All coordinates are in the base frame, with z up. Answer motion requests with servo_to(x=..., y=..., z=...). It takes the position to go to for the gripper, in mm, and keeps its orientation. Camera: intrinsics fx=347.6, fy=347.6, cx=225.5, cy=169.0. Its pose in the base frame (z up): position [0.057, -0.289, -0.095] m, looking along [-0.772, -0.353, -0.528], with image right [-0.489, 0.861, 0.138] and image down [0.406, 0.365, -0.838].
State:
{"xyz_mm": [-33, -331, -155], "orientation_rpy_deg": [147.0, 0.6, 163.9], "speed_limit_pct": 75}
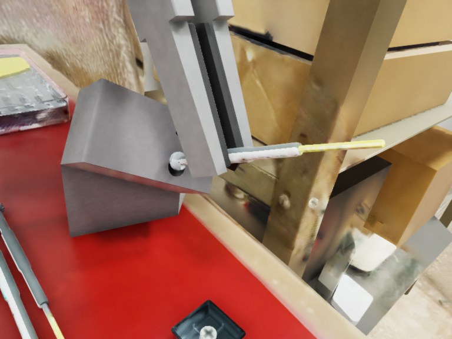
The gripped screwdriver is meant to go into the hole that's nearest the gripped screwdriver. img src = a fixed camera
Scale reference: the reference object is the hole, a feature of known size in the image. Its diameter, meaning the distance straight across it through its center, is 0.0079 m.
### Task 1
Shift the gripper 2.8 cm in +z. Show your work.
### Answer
Now at [-33, -331, -155]
Move by [0, 0, 28]
x: -33 + 0 = -33
y: -331 + 0 = -331
z: -155 + 28 = -127
Answer: servo_to(x=-33, y=-331, z=-127)
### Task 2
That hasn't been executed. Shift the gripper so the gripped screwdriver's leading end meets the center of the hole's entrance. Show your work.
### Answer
Now at [-33, -331, -155]
Move by [-1, -1, -4]
x: -33 - 1 = -34
y: -331 - 1 = -332
z: -155 - 4 = -159
Answer: servo_to(x=-34, y=-332, z=-159)
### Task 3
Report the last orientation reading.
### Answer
[147.0, 0.6, 163.9]
